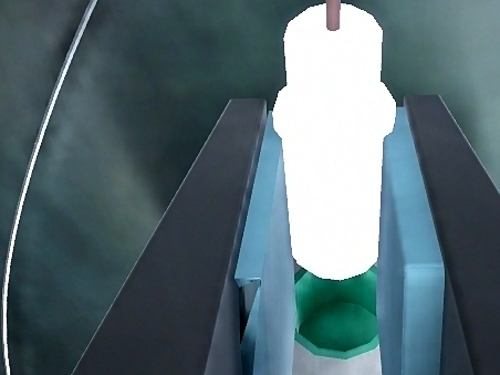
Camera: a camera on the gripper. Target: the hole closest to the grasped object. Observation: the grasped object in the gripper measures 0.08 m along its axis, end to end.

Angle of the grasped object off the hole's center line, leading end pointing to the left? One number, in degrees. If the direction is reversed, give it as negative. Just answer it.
+1
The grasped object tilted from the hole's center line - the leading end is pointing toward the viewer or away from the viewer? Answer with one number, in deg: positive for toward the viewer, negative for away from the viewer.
+9
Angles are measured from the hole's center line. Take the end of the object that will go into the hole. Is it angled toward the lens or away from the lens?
Toward the lens
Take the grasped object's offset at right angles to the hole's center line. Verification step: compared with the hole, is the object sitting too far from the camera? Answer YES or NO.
YES
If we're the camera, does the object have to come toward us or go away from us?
toward us
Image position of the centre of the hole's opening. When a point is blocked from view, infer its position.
(339, 304)
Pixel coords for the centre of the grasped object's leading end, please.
(337, 253)
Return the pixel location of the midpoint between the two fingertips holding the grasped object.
(336, 217)
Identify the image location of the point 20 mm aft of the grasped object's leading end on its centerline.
(334, 142)
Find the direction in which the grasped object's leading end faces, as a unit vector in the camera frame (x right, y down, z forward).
[0.03, 0.63, 0.78]
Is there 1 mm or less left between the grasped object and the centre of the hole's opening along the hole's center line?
no
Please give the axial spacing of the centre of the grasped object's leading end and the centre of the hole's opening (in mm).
8.2
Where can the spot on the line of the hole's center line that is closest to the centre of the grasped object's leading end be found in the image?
(338, 277)
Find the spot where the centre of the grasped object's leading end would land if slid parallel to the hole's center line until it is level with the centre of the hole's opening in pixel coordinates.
(338, 281)
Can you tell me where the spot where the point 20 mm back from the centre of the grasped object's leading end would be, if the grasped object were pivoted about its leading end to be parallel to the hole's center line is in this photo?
(333, 164)
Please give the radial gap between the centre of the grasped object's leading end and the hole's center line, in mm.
3.5
